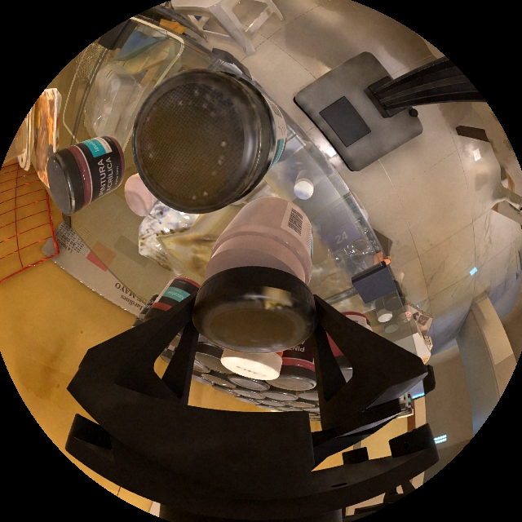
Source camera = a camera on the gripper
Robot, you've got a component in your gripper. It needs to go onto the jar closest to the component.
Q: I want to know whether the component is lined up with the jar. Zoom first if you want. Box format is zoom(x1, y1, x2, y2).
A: zoom(160, 230, 340, 410)
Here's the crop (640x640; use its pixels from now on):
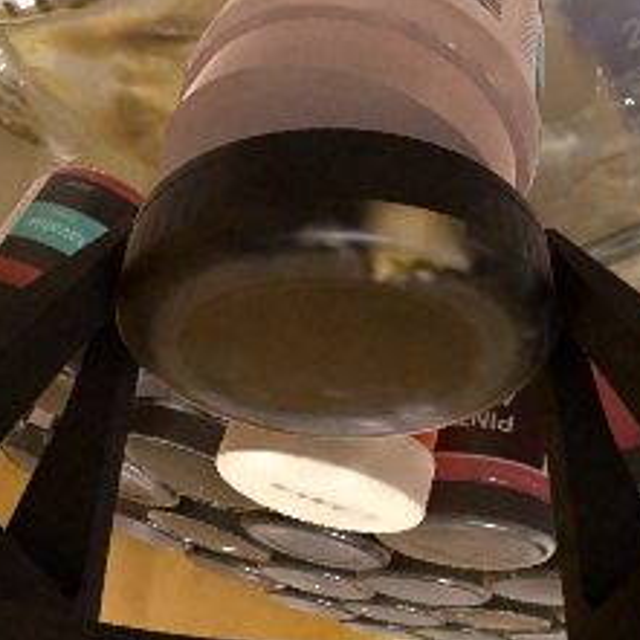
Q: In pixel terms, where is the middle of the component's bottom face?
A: [338, 283]
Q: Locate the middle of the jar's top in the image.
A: [325, 217]
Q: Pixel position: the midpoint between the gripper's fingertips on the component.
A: [338, 253]
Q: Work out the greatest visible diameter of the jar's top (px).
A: 363 px
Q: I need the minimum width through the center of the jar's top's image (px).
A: 239 px
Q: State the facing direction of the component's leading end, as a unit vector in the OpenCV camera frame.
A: [0.01, -0.65, 0.76]
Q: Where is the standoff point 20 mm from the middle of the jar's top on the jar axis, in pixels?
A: [289, 313]
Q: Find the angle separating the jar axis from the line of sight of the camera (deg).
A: 50.2 degrees
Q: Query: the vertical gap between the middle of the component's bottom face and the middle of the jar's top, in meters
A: 0.0089 m
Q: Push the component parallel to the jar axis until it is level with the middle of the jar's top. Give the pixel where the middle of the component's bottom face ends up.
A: [351, 243]
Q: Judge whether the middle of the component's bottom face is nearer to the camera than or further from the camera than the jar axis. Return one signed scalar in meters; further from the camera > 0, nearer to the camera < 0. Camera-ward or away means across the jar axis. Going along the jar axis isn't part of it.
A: 0.0046
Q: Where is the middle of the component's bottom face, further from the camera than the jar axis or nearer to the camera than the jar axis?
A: further
